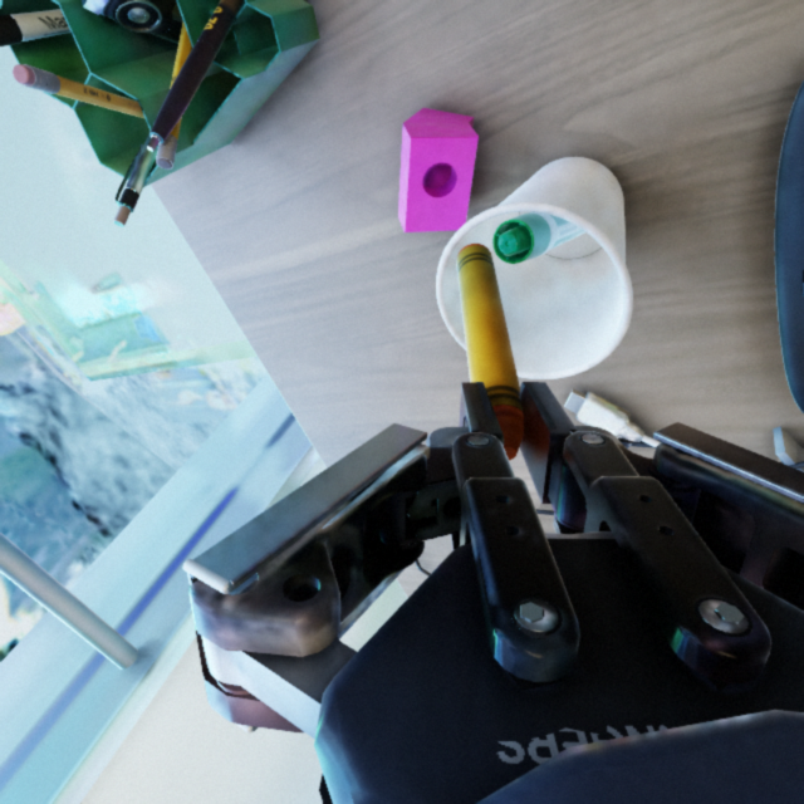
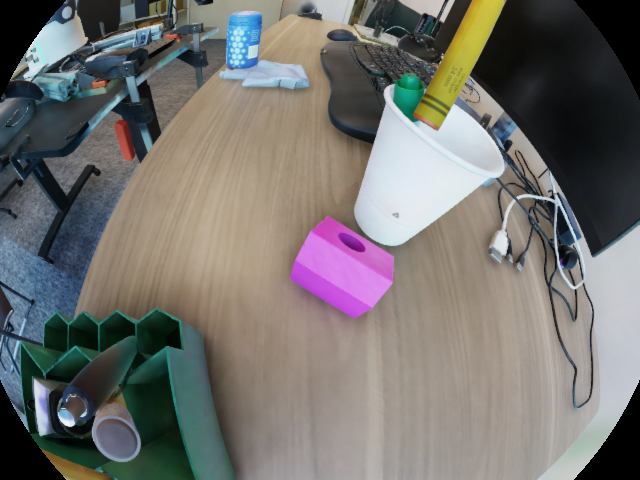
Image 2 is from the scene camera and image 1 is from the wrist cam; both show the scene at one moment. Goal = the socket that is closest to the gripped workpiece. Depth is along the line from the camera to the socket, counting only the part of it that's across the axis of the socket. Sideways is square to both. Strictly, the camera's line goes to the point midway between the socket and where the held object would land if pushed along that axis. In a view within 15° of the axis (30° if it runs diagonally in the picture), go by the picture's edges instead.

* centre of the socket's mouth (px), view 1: (439, 180)
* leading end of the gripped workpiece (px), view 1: (474, 258)
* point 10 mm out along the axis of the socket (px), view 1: (444, 188)
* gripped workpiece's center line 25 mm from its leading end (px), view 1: (479, 289)
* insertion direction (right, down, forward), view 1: [-0.18, -0.70, 0.69]
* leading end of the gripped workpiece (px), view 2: (425, 123)
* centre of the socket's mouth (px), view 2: (352, 242)
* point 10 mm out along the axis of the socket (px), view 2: (360, 228)
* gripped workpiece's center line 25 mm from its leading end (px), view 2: (446, 85)
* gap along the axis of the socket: 80.5 mm
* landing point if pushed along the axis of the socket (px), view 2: (352, 244)
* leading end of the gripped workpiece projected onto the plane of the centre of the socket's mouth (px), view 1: (434, 182)

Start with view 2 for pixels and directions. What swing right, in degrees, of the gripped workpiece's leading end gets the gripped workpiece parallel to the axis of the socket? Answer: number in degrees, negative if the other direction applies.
0

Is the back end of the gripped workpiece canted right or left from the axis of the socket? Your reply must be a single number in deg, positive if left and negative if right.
0

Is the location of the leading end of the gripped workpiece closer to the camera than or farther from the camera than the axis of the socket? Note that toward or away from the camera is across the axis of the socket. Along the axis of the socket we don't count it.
closer

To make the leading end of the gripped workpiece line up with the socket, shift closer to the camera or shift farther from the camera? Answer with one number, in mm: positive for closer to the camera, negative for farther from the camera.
-3.0

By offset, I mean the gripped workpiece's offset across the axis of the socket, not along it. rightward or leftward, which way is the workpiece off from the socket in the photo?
rightward

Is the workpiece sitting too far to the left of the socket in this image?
No

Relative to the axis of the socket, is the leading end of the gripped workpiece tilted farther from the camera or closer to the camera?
farther

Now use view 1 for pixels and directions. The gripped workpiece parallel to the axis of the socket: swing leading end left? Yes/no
yes

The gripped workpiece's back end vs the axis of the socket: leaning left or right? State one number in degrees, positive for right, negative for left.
-9
